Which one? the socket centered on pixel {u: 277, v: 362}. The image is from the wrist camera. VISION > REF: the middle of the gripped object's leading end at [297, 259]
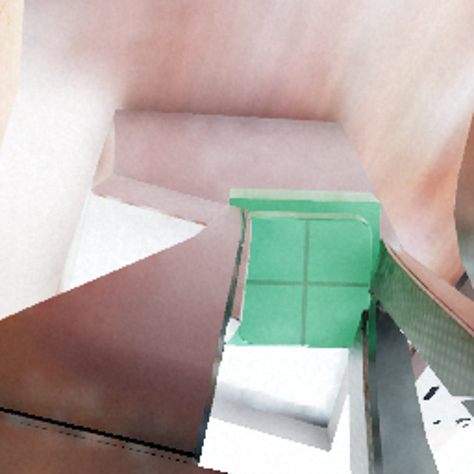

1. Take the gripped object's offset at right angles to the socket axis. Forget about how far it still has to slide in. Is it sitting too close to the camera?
Yes

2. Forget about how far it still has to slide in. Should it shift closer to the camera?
No

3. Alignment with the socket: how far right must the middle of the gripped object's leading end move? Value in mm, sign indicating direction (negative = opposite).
-5.6

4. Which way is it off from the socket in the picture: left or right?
Right

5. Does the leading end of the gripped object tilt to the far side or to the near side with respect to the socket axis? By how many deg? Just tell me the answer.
far side, 1 degree

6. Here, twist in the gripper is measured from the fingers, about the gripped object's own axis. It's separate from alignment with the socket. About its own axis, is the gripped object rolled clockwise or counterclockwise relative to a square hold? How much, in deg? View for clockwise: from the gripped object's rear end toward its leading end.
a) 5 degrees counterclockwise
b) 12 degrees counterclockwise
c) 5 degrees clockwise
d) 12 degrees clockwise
b

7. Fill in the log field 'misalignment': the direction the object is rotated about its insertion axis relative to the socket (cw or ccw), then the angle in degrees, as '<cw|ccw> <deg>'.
ccw 13

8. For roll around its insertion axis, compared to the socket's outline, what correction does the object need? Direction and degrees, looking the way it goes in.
Clockwise 13°

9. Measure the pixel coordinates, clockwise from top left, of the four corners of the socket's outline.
[222, 270], [372, 312], [330, 452], [185, 410]

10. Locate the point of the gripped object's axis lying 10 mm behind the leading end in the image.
[302, 275]

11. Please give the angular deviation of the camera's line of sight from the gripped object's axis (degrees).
20 degrees

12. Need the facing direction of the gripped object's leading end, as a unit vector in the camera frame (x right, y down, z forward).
[-0.01, -0.06, 1.00]

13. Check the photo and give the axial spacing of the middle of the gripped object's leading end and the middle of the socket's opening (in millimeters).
3.5 mm

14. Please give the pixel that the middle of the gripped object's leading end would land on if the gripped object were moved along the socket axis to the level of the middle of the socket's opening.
[297, 253]

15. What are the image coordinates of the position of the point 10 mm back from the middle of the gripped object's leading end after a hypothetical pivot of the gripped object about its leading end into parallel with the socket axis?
[299, 276]
